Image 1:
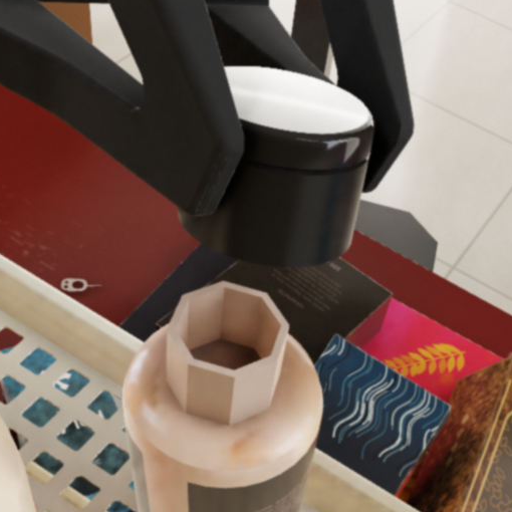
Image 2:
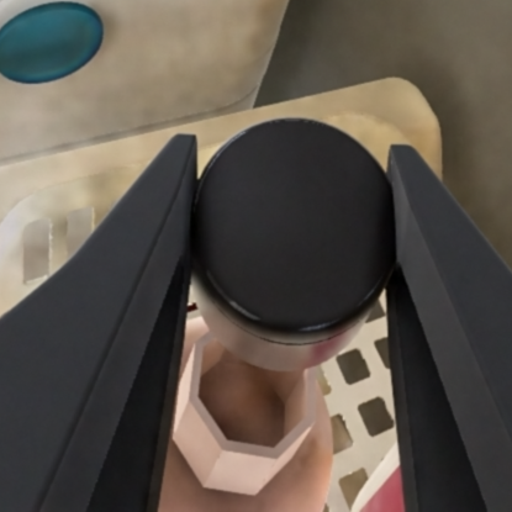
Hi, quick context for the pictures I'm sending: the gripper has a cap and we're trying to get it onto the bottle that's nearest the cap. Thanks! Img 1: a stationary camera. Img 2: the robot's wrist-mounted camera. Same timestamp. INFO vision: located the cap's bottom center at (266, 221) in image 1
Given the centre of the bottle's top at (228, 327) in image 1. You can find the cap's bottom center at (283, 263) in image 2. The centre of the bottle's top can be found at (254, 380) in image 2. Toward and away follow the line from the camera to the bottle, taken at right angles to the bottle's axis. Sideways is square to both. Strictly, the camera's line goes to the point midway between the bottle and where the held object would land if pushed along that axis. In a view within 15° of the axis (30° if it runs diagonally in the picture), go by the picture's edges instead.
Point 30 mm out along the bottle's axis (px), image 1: (241, 203)
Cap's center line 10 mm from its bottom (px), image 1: (276, 160)
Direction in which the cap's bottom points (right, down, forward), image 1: [-0.19, 0.81, 0.56]
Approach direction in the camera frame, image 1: [-0.15, 0.60, 0.78]
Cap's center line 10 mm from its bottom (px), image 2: (285, 240)
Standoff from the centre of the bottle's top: 28.7 mm
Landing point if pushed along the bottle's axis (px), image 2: (242, 352)
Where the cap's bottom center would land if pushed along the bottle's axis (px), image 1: (250, 337)

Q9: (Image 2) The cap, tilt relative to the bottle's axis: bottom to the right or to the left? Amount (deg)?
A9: 5.3° right

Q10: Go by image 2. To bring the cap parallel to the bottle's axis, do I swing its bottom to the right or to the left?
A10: Left

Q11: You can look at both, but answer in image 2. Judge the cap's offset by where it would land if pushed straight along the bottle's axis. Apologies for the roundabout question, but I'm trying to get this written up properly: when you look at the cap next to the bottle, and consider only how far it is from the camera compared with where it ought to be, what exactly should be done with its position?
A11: Move it closer to the camera

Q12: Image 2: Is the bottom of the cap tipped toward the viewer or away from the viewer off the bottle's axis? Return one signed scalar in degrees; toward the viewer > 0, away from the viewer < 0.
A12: -16.7

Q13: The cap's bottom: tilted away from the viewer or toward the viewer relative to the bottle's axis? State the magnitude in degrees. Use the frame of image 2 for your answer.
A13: 16.7° away

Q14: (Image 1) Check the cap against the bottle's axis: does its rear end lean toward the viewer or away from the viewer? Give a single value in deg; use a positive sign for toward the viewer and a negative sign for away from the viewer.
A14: -17.4
